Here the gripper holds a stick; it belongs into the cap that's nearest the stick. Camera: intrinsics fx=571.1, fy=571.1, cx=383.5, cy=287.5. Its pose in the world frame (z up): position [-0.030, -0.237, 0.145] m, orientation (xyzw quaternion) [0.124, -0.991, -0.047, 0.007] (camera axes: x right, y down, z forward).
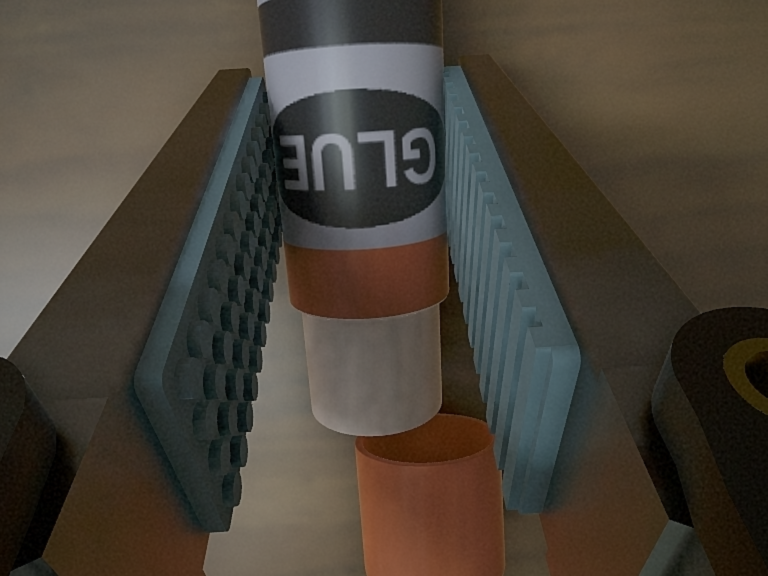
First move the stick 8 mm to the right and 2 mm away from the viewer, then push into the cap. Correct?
No. Tilt the stick's tail end 11.4° away from the viewer, pivoting on its leading end. Then make that move, and slide it straight in.
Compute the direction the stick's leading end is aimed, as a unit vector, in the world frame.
[-0.30, 0.93, -0.20]
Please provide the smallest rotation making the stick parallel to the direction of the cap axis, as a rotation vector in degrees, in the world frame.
[11, 4, 0]
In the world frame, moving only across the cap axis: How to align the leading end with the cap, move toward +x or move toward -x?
-x
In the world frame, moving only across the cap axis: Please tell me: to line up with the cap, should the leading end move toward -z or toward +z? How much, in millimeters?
-z, 2 mm
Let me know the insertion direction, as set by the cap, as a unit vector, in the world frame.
[-0.31, 0.95, 0.00]
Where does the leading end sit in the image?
(376, 401)
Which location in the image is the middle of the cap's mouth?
(426, 436)
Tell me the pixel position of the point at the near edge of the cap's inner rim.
(431, 462)
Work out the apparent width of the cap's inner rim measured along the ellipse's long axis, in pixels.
129 px
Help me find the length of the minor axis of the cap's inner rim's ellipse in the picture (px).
46 px
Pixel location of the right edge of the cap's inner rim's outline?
(491, 432)
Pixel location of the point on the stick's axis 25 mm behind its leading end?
(367, 264)
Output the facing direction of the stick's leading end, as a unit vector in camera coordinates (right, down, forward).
[0.06, 0.96, 0.29]
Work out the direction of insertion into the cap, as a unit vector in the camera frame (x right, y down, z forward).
[0.07, 0.99, 0.09]
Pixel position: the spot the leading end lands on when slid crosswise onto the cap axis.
(424, 395)
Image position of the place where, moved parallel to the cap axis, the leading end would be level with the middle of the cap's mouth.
(379, 443)
